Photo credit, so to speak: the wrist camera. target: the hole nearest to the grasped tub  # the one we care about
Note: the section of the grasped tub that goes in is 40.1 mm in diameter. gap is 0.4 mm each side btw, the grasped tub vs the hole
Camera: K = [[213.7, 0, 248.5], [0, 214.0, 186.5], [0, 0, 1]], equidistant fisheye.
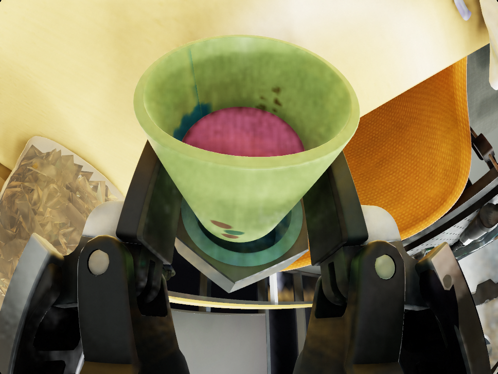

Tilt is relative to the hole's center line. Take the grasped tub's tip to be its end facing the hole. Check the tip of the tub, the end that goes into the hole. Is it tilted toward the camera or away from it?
Away from it
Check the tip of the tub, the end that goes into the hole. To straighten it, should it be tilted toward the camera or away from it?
Toward the camera
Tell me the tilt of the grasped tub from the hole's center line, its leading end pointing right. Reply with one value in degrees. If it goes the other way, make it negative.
3.7
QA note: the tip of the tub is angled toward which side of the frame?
Right
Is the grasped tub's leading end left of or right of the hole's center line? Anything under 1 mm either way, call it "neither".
left
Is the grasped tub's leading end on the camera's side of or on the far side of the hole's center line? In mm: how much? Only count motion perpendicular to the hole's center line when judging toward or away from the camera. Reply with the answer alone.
far side, 0.5 mm
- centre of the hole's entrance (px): [243, 205]
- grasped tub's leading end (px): [239, 199]
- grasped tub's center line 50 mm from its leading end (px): [247, 95]
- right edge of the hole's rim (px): [291, 216]
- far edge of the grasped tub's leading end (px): [248, 163]
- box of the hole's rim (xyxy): [193, 166, 291, 252]
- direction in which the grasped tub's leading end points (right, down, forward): [-0.07, 0.48, 0.87]
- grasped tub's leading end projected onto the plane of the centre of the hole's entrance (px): [238, 202]
